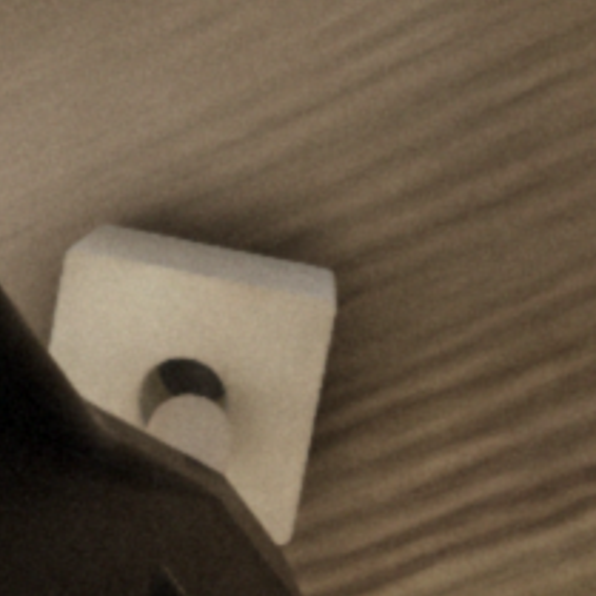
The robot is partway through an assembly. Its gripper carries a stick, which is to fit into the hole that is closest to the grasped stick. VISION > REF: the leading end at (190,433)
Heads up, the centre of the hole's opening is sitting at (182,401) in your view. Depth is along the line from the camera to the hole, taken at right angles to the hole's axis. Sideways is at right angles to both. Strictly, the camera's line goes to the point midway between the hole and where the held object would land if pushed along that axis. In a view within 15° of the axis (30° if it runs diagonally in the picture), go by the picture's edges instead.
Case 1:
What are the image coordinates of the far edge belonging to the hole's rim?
(166,440)
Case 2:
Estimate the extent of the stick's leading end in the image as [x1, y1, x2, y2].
[148, 393, 232, 472]
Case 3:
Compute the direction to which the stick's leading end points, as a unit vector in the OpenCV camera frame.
[0.05, -0.26, 0.97]
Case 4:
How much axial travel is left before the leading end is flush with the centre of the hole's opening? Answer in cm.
0.22 cm
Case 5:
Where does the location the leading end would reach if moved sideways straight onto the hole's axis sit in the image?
(179,408)
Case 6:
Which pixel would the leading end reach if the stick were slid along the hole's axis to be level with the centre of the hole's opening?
(192,426)
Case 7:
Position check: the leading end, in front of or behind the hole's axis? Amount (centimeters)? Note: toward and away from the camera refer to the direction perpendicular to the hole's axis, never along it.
0.22 cm behind
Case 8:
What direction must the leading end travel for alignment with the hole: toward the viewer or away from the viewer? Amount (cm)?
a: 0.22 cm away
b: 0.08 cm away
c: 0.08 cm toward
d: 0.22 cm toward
d
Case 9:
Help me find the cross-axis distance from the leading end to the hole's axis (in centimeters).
0.30
